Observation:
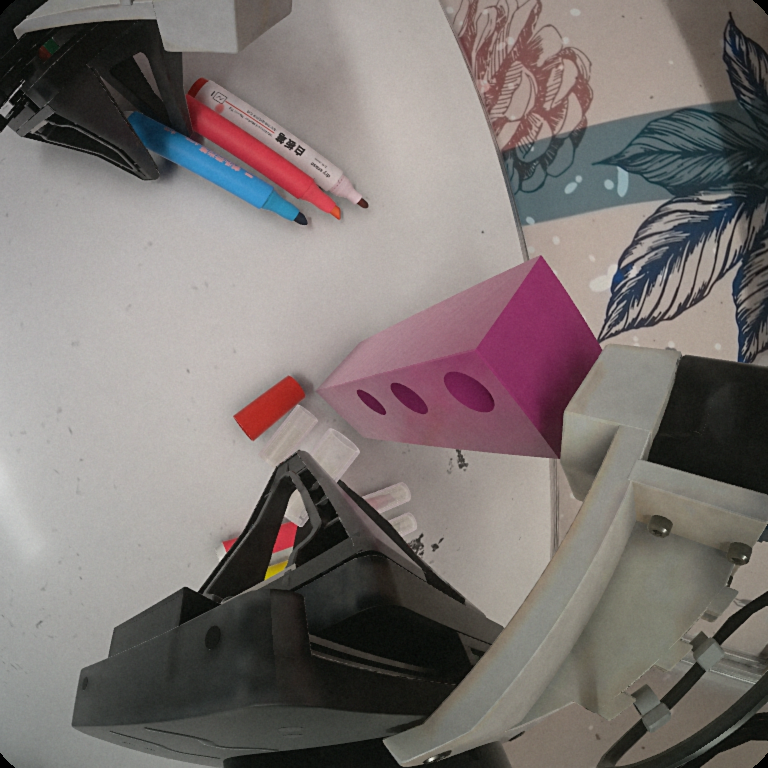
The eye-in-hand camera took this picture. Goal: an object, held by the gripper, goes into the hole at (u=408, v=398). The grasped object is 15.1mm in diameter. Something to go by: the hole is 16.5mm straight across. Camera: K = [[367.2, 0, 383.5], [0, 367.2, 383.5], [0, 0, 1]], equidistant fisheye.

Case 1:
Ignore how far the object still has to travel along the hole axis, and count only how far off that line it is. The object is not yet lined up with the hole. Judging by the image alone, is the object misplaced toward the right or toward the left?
Toward the left
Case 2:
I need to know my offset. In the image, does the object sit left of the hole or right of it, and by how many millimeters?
Left of it, 9 mm
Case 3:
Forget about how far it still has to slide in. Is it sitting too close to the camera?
No
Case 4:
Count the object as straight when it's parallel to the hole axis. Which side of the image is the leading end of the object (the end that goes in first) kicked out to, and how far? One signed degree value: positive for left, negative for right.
2°
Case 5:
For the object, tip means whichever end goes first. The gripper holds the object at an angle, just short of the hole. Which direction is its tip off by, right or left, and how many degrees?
Left, 2 degrees
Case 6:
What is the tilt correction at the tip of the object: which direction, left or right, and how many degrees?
Right, 2°
